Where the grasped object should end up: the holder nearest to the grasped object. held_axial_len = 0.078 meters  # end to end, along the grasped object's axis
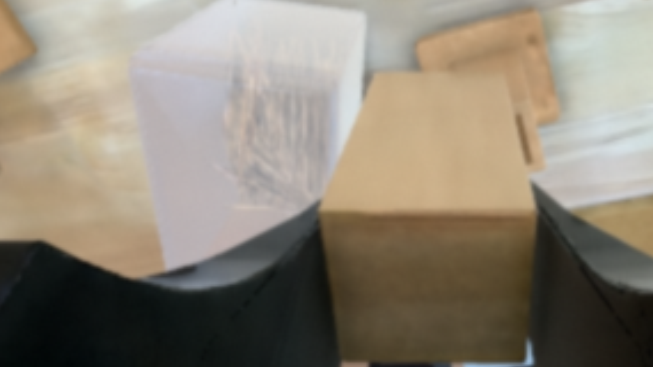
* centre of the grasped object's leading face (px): [440, 130]
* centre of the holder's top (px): [496, 146]
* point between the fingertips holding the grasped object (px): [436, 170]
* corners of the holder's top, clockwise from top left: [443, 120], [531, 99], [547, 170], [465, 188]
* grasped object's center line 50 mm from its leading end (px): [435, 216]
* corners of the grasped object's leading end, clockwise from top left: [373, 71], [504, 70], [500, 183], [382, 183]
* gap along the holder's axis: 7.7 mm
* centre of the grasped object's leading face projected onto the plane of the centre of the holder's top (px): [440, 119]
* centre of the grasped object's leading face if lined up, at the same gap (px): [498, 158]
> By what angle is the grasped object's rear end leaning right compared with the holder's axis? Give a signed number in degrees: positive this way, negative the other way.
+1
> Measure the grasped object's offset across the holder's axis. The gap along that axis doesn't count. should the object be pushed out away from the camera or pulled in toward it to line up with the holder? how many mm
pushed out away from the camera, 12.1 mm
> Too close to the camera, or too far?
Too close.
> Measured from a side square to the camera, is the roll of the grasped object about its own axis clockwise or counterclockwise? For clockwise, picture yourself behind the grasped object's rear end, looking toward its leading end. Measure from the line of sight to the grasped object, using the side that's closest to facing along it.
counterclockwise
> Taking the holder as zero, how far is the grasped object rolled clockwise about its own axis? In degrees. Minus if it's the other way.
+15
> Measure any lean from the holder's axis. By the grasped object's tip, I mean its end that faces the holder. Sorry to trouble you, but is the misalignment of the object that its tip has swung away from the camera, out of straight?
Yes
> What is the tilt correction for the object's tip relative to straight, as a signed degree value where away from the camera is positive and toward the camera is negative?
-5°
